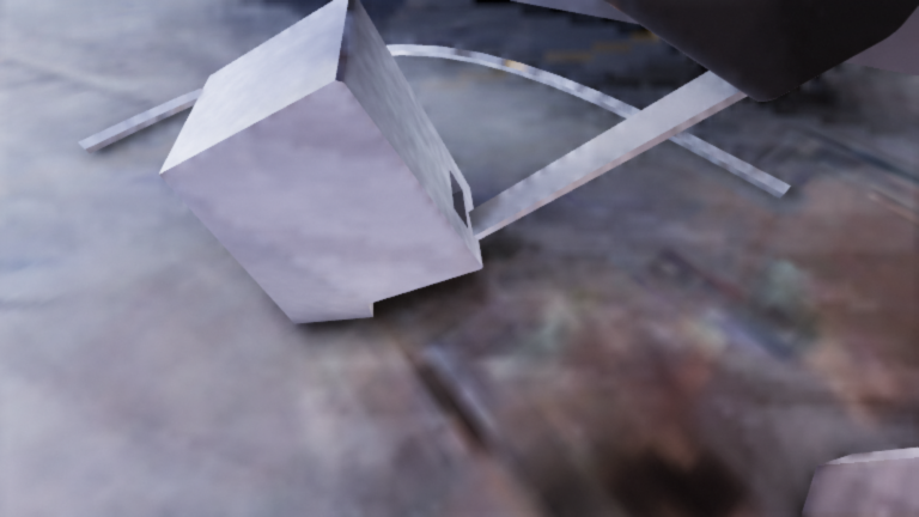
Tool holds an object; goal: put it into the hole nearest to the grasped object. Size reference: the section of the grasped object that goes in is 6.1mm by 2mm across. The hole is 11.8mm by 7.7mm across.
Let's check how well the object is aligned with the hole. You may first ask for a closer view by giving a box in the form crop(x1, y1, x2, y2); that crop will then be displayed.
crop(360, 130, 610, 380)
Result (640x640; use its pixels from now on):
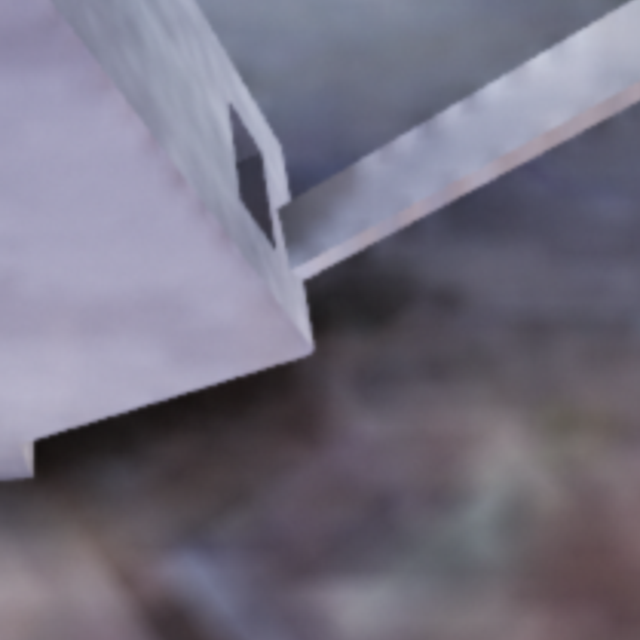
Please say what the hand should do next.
Swing the object's back end 9° toward the bottom of the picture and 10° to the far side, pivoting on its leading end. Roll it 6° clockwise, as seen from its back end. Move the object 6 mm toward the top of the picture and 7 mm to the far side. Then push it straight in.
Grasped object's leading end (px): (290, 244)
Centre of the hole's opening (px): (251, 174)
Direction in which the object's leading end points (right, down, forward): [-0.80, 0.40, 0.45]
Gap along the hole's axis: 3 mm
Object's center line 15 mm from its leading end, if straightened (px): (475, 179)
